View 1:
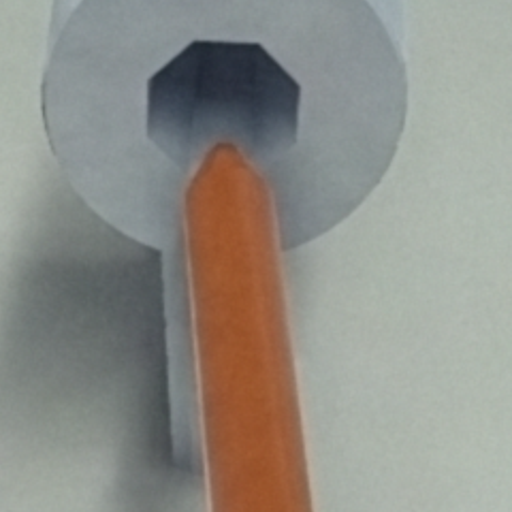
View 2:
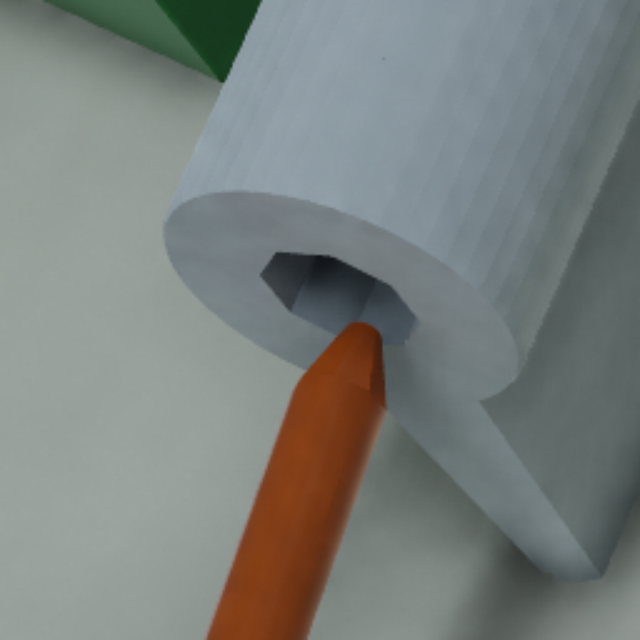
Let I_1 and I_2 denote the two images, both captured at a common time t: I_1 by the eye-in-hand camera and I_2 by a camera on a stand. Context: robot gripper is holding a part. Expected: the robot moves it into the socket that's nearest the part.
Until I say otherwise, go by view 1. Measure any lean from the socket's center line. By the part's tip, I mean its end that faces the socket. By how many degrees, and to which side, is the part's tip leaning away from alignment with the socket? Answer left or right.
6.0 degrees, left
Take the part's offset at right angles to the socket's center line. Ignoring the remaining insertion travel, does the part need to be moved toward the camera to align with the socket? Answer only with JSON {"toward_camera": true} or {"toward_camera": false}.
{"toward_camera": true}
